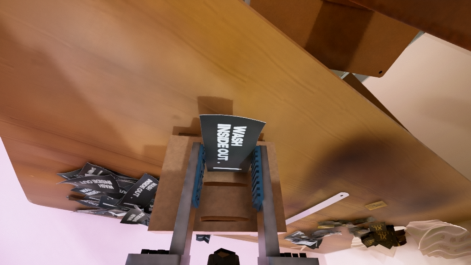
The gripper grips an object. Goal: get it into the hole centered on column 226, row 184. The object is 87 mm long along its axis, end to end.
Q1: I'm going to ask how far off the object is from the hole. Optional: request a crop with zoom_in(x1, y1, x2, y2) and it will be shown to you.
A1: zoom_in(180, 100, 300, 220)
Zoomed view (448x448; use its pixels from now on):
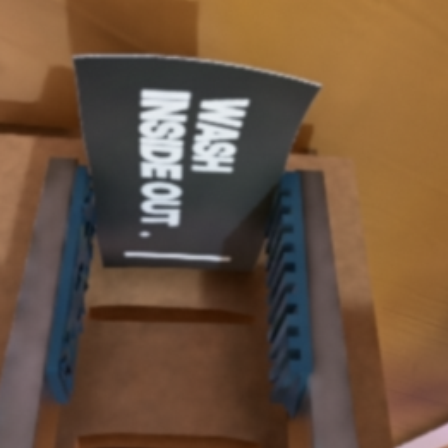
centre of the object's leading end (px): (178, 268)
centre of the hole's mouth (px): (173, 314)
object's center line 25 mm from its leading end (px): (181, 229)
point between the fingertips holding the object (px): (185, 194)
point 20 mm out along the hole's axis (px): (181, 287)
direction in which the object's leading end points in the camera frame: [-0.07, 0.56, 0.83]
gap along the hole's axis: 1.9 mm
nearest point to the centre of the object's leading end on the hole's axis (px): (174, 311)
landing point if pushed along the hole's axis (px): (177, 271)
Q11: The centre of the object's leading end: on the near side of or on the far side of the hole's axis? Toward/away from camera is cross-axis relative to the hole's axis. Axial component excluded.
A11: far side
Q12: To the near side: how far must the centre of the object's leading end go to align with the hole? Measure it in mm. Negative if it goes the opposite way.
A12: +11.4
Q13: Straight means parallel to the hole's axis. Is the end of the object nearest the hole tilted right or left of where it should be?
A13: right
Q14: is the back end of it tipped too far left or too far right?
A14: left
